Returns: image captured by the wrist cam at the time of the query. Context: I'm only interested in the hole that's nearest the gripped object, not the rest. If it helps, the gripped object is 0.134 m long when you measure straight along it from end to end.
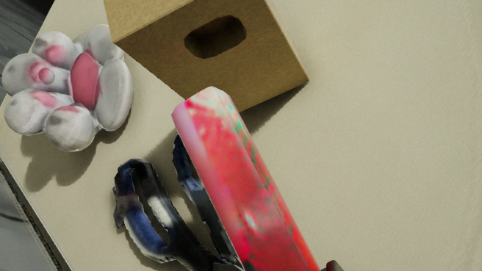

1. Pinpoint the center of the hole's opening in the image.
(215, 38)
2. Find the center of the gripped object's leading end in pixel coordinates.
(196, 98)
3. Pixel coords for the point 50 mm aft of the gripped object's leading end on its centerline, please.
(258, 221)
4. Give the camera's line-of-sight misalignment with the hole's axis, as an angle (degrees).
55°
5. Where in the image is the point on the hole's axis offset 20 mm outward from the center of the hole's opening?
(230, 82)
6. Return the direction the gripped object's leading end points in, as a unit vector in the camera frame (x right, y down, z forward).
[-0.43, -0.87, 0.25]
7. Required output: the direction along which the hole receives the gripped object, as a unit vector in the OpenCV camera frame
[-0.25, -0.88, 0.39]
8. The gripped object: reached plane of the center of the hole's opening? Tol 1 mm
no
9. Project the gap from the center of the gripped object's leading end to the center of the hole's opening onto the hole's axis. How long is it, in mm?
21.0 mm
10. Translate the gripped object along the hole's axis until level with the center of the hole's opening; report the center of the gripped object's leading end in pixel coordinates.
(183, 52)
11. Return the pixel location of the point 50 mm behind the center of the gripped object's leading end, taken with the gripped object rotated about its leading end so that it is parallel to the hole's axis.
(233, 227)
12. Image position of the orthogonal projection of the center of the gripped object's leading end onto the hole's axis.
(230, 84)
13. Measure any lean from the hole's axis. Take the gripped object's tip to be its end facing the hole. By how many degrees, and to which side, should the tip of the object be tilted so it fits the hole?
10° to the right
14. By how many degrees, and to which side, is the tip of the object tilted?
10° to the left
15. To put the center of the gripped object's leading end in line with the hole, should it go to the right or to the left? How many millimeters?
right, 13.5 mm
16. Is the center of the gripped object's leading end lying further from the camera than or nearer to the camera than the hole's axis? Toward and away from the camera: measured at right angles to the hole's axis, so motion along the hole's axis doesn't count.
further
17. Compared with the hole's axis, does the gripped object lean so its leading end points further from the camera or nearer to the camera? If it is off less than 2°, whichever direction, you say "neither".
nearer
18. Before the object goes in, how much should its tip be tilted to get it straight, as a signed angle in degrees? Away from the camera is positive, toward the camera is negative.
+9°
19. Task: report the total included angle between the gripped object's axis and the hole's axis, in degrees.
13°
